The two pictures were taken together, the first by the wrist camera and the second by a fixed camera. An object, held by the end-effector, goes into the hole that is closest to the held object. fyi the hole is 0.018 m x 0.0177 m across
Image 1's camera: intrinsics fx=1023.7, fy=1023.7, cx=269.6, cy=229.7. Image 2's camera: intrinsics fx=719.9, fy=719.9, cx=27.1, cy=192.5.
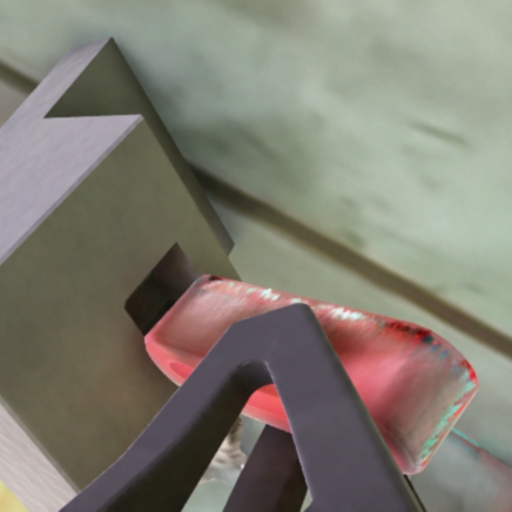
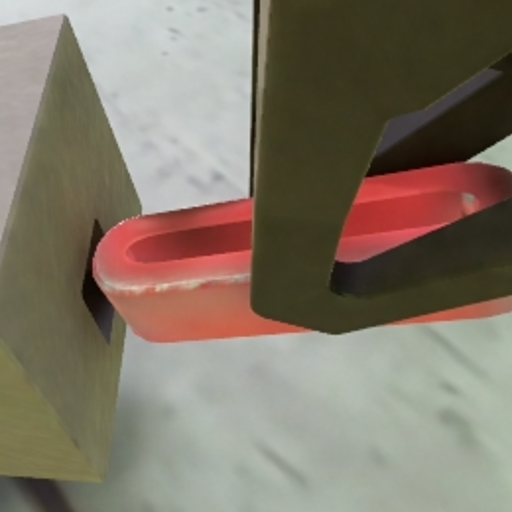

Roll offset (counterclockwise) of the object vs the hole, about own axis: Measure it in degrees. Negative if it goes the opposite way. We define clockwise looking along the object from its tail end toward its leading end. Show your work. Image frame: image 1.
Across its leading end, its midline runs from [150, 360] to [205, 299]
Matched to the hole, that would run from [149, 359] to [205, 299]
So it's rolled about 1° counterclockwise
Answer: 1
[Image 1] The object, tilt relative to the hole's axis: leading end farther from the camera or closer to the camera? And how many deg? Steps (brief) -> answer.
Leading end at [178, 329]
50 mm back along its center line: [367, 388]
If it were straight, that would be at [388, 364]
The difference has a component of 15.6 px closer to the camera
At about 3.65 px/mm, that's 15.6 / 3.65 = 4.3 mm
Its tail end leans asin(4.3 / 50) = 5° that way, so its leading end points farther from the camera
Answer: 5° farther
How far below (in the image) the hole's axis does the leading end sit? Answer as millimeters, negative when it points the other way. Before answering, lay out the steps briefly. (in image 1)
Leading end at [178, 329], hole at [172, 305]
Gap along the axis ≈ 2.7 mm
Pushed straight in, it lands at [168, 327]
Its miss has a component of 22.2 px down in the image
Scale that way ≈ 5.12 px/mm
Offset = 22.2 / 5.12 = 4.3 mm
Answer: 4.3
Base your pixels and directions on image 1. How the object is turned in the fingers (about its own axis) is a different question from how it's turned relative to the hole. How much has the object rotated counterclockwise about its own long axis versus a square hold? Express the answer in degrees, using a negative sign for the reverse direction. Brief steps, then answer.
Across its leading end, its midline runs from [150, 360] to [205, 299]
Square in the fingers, that would run from [149, 359] to [205, 299]
So it's rolled about 1° counterclockwise
Answer: 1
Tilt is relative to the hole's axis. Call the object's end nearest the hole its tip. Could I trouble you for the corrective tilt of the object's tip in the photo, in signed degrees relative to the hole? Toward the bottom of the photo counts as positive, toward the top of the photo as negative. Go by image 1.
+5°
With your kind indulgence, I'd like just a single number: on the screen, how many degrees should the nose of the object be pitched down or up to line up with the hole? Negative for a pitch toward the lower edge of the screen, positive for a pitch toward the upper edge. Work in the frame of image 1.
-5°
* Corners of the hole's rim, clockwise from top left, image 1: [176, 241], [217, 306], [167, 369], [122, 304]
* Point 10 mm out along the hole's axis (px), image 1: [207, 310]
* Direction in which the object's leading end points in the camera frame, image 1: [-0.66, -0.12, 0.74]
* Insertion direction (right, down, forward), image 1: [-0.74, -0.05, 0.67]
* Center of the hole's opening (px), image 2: [102, 281]
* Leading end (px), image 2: [109, 283]
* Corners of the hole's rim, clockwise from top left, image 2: [95, 215], [120, 269], [109, 346], [80, 295]
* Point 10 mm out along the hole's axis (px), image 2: [153, 279]
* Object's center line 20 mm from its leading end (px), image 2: [216, 269]
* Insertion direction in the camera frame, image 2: [-0.91, 0.08, 0.40]
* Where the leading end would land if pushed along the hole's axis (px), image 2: [95, 283]
